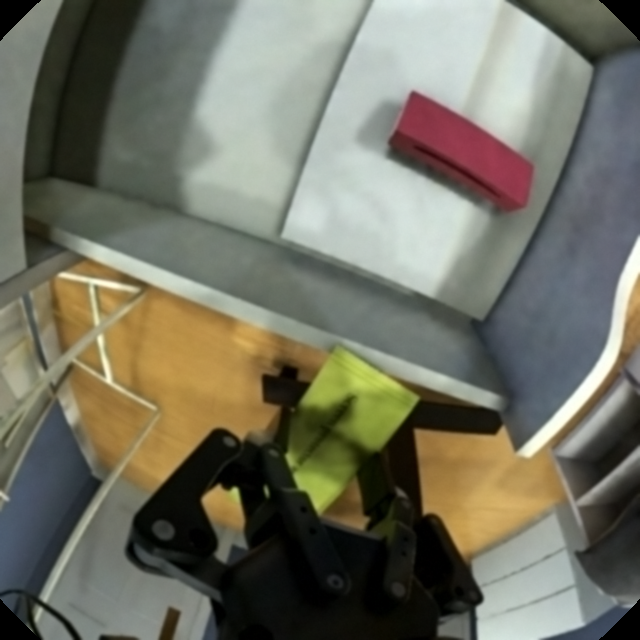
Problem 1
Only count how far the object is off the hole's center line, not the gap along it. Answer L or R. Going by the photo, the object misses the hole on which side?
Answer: L
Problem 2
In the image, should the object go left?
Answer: No
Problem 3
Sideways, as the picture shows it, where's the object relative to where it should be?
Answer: Too far left
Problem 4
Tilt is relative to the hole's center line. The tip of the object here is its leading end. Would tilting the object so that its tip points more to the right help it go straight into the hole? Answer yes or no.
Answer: no
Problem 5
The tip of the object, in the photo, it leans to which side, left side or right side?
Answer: right
